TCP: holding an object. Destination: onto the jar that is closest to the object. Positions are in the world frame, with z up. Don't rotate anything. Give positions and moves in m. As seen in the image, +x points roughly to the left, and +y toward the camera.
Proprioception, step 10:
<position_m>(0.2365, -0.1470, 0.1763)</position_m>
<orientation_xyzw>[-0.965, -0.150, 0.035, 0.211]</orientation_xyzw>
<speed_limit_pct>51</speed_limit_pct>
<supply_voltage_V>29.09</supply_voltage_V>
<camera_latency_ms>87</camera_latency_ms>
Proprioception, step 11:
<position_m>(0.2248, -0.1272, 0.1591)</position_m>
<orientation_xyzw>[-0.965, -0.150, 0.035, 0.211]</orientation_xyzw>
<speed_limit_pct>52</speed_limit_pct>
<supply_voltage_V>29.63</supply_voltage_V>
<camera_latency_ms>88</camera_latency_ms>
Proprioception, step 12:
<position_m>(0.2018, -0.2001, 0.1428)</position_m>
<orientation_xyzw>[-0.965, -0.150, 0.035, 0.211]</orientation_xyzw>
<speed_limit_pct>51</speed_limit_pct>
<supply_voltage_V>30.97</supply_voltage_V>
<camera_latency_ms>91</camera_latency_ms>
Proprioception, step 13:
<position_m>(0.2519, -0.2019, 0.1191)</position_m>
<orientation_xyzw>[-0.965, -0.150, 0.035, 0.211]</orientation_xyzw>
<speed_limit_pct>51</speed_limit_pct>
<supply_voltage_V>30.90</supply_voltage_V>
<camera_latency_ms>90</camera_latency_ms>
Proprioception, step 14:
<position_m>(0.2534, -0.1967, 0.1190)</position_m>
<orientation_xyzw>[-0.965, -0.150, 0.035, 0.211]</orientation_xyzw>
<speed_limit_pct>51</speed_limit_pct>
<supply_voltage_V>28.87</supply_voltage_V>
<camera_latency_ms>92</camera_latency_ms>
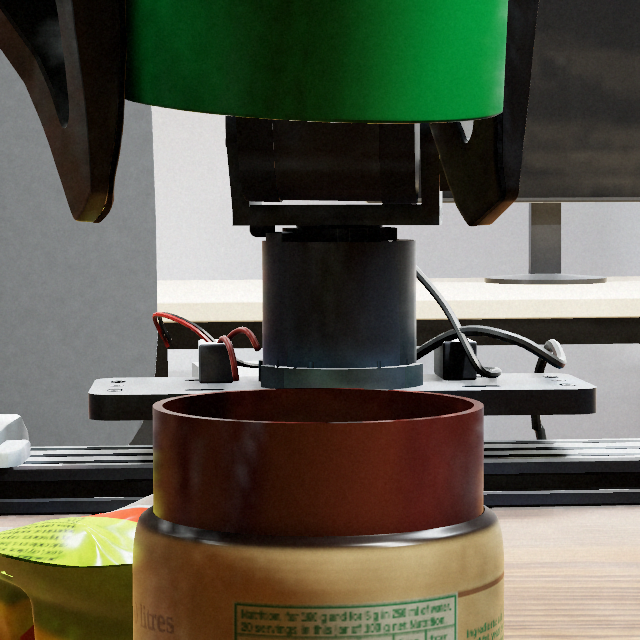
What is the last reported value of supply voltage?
28.87 V
